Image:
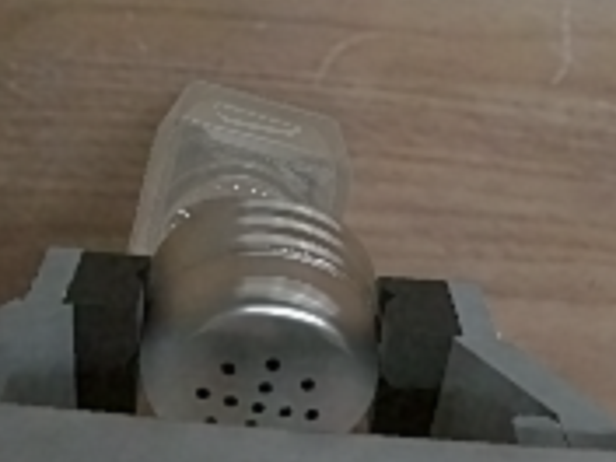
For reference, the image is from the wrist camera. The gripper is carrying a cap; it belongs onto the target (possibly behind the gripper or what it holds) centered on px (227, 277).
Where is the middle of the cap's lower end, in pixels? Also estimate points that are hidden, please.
(261, 293)

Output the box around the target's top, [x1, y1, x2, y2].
[129, 180, 325, 369]

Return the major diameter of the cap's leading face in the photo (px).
228 px

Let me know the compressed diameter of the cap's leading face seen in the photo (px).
177 px

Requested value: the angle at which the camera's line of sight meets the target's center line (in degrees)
17°

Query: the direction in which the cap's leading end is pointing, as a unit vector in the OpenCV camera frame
[0.06, -0.66, 0.75]

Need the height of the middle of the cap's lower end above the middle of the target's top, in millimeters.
9 mm

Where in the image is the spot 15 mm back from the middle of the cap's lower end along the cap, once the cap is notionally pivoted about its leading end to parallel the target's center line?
(260, 328)

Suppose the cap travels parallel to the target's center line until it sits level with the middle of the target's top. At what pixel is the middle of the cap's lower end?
(262, 274)

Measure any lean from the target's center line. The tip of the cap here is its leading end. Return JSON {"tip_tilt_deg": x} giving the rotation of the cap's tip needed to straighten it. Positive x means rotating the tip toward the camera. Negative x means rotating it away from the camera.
{"tip_tilt_deg": -22}

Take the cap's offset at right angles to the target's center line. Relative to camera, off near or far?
Near
